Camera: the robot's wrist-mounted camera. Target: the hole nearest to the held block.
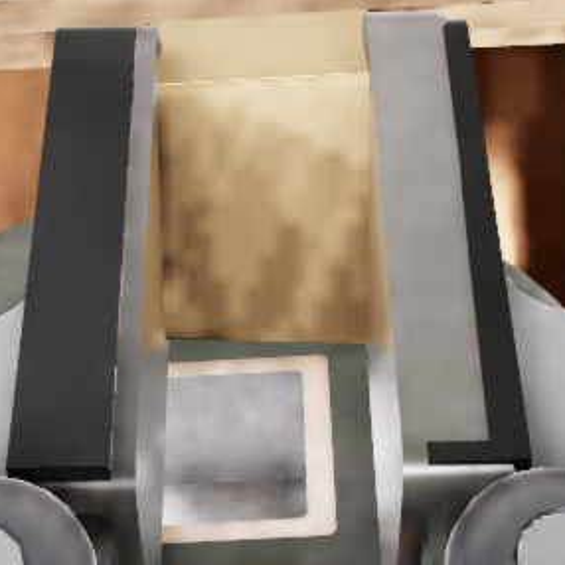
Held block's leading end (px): (267, 296)
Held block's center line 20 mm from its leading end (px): (272, 40)
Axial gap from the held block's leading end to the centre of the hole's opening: 14.2 mm
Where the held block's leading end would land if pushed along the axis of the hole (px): (280, 437)
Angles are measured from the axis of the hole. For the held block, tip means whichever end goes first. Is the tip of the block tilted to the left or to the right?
The tip is tilted to the left.
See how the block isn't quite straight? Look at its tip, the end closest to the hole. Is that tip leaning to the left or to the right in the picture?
Left
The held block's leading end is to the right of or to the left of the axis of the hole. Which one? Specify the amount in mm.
Right, 7.7 mm
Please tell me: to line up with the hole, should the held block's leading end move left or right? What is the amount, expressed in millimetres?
Left, 7.7 mm
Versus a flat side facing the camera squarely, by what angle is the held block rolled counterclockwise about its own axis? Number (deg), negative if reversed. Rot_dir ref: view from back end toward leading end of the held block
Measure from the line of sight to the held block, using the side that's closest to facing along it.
0.3
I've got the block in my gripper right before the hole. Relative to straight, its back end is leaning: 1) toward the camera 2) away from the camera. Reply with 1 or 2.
2
